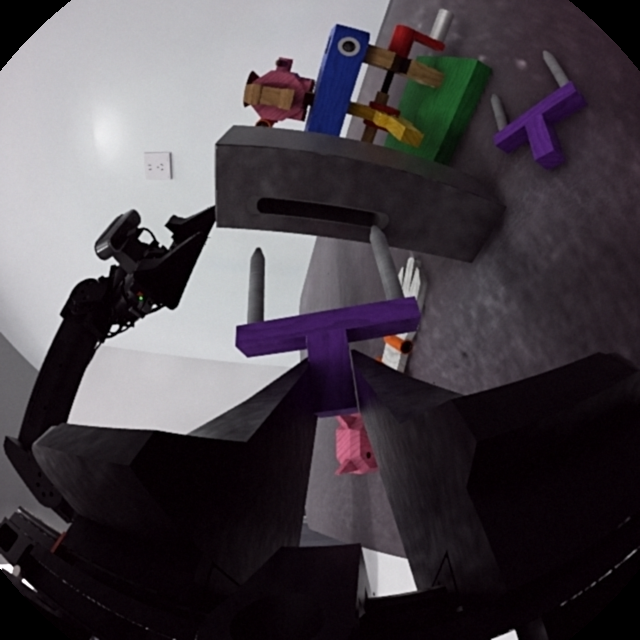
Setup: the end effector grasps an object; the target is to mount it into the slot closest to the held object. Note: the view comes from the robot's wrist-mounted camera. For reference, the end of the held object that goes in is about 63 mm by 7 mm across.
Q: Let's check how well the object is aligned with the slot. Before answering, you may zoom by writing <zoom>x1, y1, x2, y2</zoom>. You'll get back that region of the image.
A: <zoom>160, 160, 510, 510</zoom>
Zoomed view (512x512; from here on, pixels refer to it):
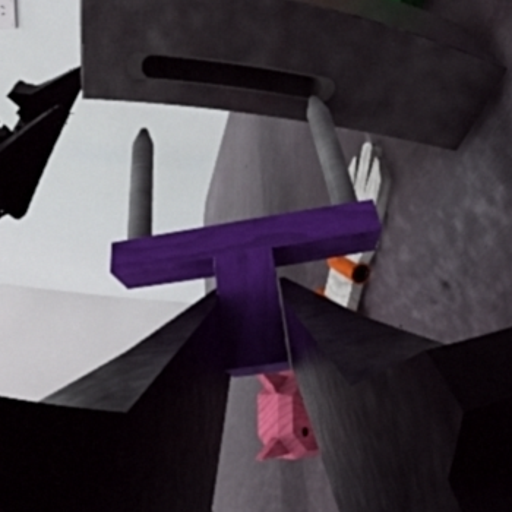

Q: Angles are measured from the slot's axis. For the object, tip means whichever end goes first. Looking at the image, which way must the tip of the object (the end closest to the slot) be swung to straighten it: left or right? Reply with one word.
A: right

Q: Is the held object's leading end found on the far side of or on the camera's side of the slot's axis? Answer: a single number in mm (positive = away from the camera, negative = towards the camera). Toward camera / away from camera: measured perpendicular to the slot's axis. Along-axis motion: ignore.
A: 2.5

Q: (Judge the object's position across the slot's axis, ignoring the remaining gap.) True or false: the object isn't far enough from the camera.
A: False

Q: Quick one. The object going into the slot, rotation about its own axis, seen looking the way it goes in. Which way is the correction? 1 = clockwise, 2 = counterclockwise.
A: 1

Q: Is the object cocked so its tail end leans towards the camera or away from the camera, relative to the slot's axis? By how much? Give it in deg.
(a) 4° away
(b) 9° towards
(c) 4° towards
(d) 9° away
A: d

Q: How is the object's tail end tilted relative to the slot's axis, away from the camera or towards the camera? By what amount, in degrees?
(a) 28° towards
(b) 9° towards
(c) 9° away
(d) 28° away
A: c
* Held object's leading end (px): (227, 112)
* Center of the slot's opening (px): (234, 75)
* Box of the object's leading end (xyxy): [137, 93, 318, 134]
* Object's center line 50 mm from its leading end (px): (244, 252)
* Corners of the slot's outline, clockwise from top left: (142, 54), (324, 79), (317, 99), (140, 77)
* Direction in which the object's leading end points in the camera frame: [-0.10, -0.87, 0.48]
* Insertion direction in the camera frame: [-0.06, -0.79, 0.62]
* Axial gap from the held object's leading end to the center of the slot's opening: 19.2 mm
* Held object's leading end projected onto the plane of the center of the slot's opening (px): (224, 82)
